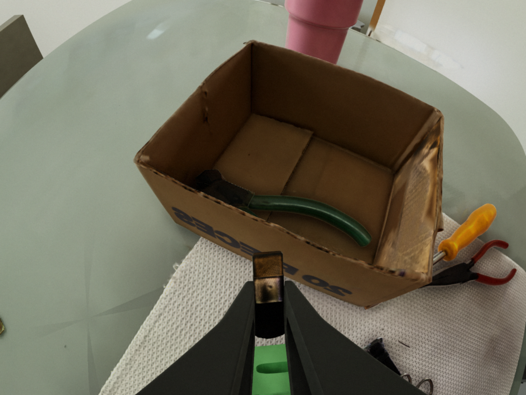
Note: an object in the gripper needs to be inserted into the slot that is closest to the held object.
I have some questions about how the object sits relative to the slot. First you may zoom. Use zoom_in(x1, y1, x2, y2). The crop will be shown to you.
zoom_in(180, 155, 420, 395)
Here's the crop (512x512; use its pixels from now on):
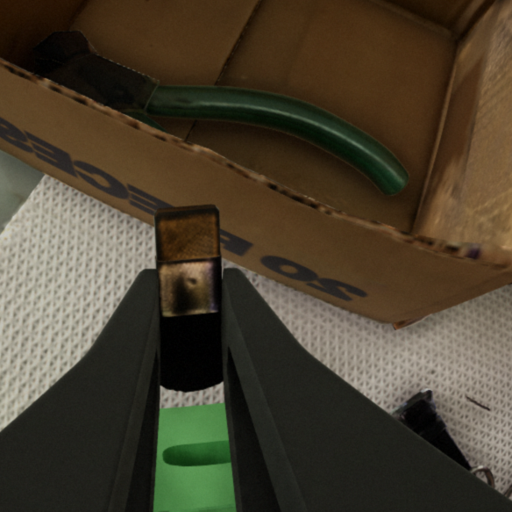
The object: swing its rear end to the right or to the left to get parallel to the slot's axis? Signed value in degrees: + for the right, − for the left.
1.4
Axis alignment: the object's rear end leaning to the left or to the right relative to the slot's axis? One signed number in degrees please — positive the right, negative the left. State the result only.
-1.4
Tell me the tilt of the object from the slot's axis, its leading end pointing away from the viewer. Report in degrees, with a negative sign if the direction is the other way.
0.4
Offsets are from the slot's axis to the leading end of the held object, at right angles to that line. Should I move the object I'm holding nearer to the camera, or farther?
I should move it farther.
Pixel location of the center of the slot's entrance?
[210, 453]
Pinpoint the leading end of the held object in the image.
[193, 386]
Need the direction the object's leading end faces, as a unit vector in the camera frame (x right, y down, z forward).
[0.04, 0.99, 0.14]
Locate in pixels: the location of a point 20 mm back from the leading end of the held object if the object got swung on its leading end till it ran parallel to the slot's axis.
[193, 307]
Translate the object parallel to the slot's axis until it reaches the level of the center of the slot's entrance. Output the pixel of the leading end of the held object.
[194, 469]
